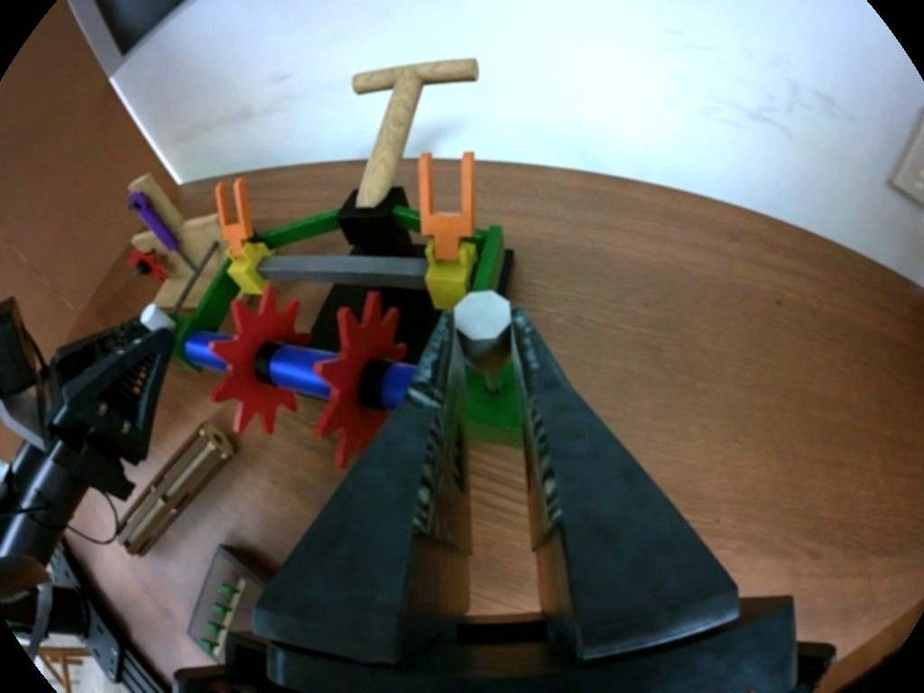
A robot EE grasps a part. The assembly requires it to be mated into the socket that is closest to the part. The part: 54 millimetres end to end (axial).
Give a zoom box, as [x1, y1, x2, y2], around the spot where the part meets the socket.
[430, 330, 530, 430]
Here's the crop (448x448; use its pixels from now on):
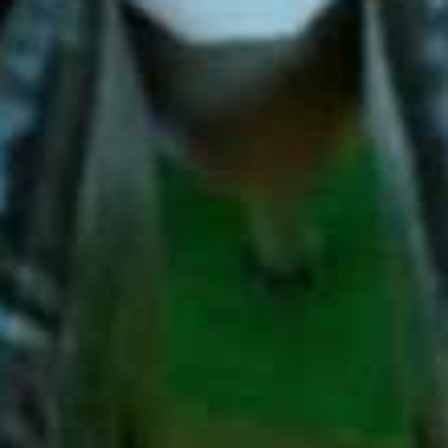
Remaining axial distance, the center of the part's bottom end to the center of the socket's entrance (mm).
1.2 mm
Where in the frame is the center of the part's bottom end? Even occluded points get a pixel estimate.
(287, 265)
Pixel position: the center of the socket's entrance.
(287, 268)
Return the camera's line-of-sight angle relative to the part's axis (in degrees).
20 deg
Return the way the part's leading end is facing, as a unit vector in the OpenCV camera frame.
[0.13, 0.45, 0.88]
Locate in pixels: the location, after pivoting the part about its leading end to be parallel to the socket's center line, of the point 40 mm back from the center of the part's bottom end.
(242, 12)
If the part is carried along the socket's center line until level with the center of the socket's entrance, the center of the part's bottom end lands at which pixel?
(288, 271)
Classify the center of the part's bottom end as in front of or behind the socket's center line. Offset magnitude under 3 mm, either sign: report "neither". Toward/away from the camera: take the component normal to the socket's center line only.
neither
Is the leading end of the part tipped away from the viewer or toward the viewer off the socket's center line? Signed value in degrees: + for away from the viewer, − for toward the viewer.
4
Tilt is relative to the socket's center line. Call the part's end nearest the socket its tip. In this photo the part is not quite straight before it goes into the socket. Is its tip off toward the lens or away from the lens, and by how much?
Away from the lens, 4°
